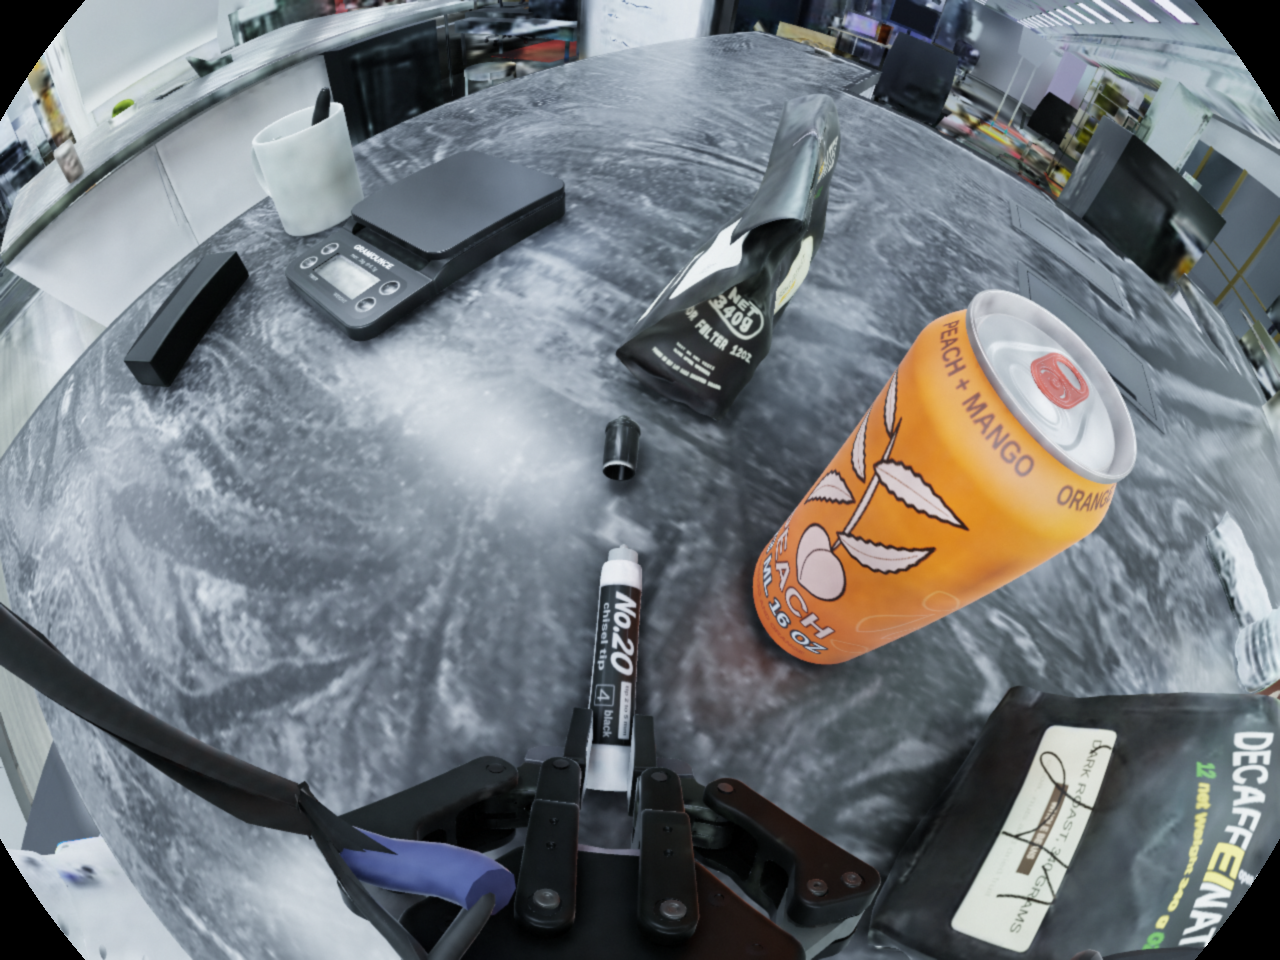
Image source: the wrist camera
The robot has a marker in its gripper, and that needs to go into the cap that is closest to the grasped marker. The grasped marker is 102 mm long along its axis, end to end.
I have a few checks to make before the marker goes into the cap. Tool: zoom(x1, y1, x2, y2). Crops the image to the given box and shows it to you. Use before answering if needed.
zoom(470, 410, 720, 660)
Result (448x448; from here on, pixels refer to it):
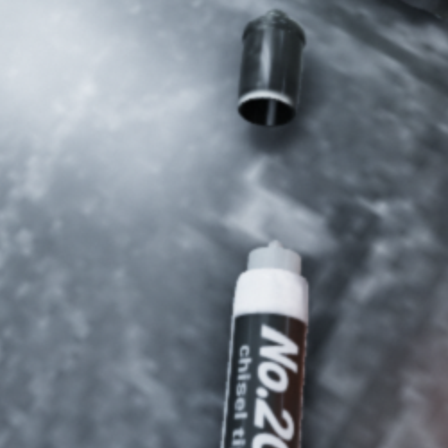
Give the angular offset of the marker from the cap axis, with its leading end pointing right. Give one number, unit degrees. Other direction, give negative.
0
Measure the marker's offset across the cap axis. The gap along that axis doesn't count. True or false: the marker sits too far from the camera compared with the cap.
True
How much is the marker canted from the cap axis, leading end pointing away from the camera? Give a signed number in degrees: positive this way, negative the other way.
1
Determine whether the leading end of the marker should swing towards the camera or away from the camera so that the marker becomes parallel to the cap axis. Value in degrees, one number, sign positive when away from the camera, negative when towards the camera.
-1
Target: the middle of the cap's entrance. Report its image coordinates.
x=266, y=112
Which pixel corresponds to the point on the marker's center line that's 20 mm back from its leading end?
x=270, y=319
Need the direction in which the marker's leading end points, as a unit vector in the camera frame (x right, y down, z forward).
[0.06, -0.85, 0.52]
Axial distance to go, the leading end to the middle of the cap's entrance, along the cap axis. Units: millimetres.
35 mm
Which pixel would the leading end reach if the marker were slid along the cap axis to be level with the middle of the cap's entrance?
x=286, y=118
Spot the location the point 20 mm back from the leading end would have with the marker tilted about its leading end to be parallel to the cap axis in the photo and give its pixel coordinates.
x=269, y=319
